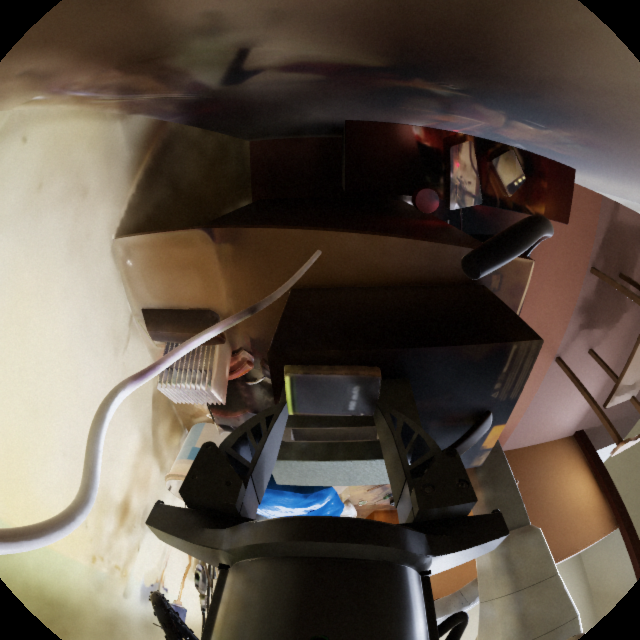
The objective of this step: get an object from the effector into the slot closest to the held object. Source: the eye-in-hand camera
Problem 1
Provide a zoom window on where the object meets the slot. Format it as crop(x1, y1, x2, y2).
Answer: crop(260, 320, 420, 480)
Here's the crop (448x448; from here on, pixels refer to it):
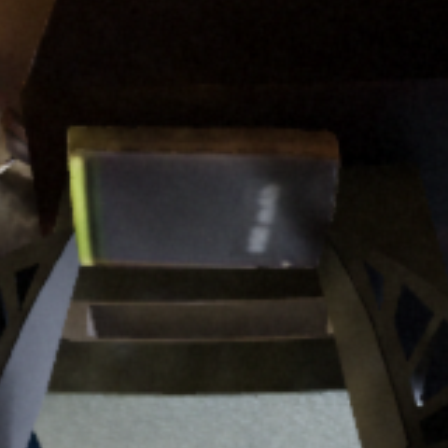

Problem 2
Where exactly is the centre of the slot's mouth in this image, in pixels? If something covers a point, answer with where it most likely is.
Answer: (209, 321)

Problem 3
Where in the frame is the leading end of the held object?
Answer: (202, 261)

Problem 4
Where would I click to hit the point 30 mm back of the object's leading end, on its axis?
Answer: (197, 168)

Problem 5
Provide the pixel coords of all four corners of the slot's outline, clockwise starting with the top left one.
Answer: (88, 304), (332, 299), (336, 333), (83, 337)

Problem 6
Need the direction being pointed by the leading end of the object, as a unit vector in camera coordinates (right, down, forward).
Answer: [0.06, 0.86, 0.51]

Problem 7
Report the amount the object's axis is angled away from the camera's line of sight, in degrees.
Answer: 40 degrees

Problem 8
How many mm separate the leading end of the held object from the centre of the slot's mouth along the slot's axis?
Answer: 20.7 mm

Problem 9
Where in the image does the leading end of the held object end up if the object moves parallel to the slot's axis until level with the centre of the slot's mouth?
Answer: (207, 315)

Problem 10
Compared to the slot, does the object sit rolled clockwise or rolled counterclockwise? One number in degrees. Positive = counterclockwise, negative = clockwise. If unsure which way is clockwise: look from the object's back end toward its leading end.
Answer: 0

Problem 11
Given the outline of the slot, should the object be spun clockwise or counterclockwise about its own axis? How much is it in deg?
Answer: 0 degrees

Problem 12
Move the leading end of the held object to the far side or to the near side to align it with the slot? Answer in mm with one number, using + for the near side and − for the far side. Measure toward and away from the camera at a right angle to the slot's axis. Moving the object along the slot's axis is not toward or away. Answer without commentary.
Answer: 1.9

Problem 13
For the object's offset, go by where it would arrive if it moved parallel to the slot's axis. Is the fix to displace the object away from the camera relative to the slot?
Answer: No

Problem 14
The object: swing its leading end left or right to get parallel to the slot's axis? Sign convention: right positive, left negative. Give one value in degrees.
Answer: 1

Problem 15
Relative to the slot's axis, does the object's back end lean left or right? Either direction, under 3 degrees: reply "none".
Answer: none

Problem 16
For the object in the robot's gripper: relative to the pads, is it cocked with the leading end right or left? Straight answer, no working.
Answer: right

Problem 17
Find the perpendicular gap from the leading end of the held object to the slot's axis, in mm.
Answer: 1.9 mm
